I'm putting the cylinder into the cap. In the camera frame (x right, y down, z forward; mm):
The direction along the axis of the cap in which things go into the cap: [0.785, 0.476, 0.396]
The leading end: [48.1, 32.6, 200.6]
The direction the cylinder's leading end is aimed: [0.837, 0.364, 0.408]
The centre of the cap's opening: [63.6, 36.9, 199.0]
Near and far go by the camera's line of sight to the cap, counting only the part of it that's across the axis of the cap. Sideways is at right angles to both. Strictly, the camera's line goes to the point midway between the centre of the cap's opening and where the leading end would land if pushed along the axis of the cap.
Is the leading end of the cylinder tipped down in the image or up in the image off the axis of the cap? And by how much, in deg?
up, 7 degrees
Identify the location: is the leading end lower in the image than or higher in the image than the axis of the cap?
lower
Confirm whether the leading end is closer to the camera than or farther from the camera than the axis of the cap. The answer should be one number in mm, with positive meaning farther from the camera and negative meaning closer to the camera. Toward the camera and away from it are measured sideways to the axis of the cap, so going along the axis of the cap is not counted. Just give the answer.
7.6
